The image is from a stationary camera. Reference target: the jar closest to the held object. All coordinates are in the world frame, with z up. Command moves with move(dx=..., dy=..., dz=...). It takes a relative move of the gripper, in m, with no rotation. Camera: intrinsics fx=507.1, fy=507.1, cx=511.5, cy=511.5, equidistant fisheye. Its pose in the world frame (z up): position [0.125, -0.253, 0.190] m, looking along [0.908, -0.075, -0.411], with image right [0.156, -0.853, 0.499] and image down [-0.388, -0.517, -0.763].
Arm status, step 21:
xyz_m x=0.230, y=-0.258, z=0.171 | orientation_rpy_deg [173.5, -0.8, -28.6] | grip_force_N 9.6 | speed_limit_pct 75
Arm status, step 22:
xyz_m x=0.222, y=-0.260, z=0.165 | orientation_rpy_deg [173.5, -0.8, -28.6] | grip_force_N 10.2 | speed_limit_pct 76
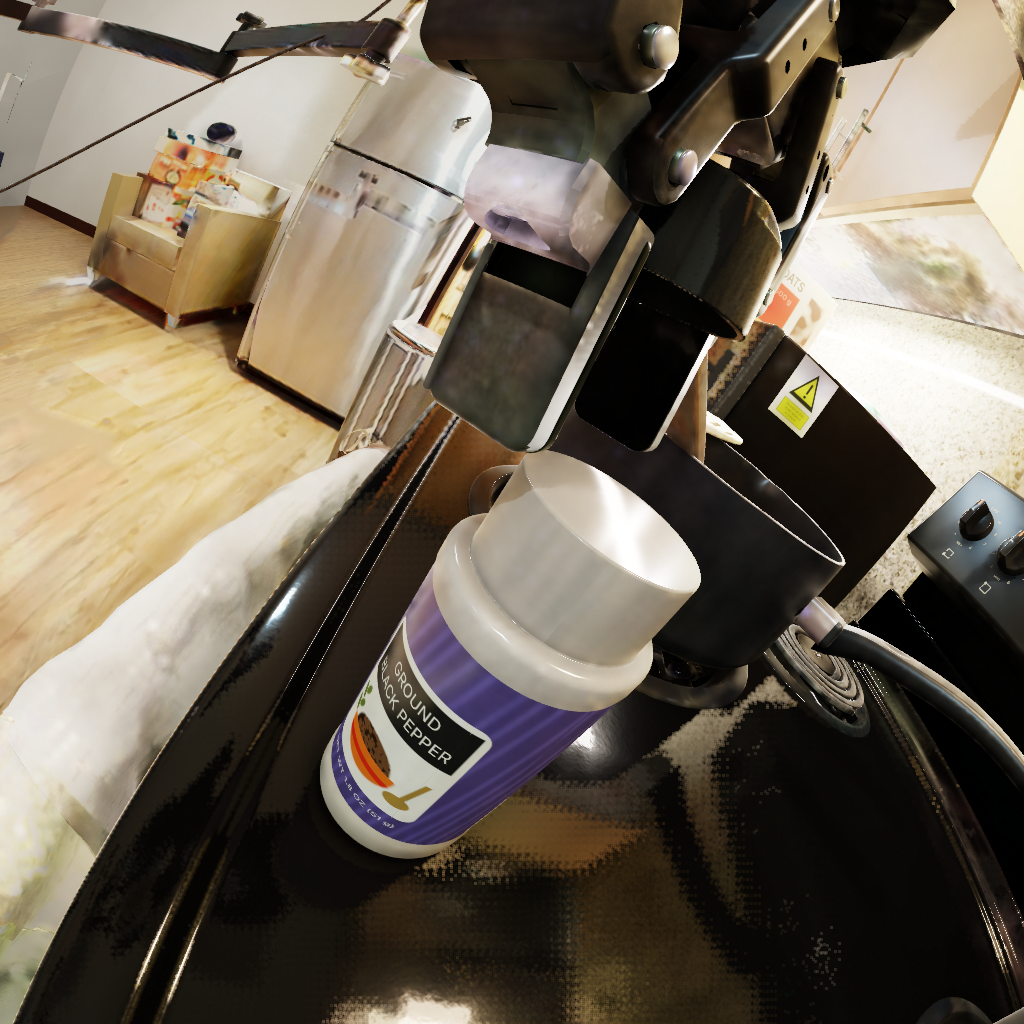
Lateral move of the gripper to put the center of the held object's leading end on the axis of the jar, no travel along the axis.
move(dx=-0.015, dy=-0.018, dz=0.000)
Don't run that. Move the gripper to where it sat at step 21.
move(dx=0.008, dy=0.002, dz=0.006)
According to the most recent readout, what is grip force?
10.2 N
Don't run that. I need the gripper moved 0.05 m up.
move(dx=0.000, dy=0.000, dz=0.050)
